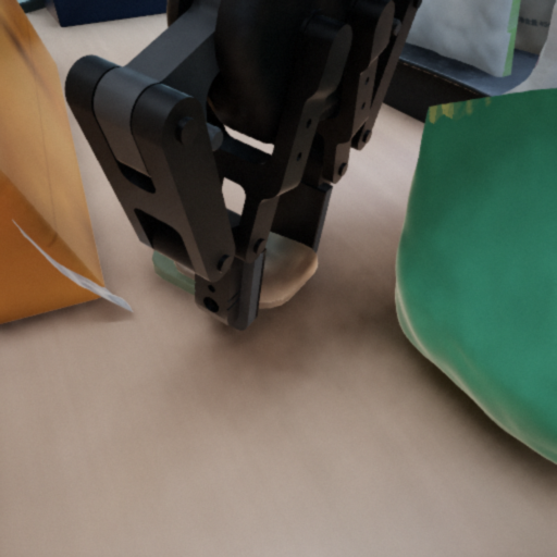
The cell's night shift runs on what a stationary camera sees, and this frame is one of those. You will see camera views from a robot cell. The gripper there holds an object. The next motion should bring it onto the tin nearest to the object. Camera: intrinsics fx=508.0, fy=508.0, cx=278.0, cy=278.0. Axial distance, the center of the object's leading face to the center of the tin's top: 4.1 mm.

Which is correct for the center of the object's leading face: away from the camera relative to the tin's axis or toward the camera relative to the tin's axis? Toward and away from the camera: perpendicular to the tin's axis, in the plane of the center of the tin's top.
toward
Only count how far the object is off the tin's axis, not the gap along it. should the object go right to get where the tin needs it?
no
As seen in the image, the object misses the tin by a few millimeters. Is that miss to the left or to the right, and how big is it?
To the right, 10 mm
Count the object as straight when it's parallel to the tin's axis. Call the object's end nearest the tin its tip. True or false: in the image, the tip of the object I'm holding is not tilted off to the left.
True
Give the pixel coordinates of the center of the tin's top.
[220, 258]
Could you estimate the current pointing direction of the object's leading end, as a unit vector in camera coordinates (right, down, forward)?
[-0.01, 0.76, 0.65]
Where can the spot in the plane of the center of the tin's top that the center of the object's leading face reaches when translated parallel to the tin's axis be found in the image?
[245, 270]
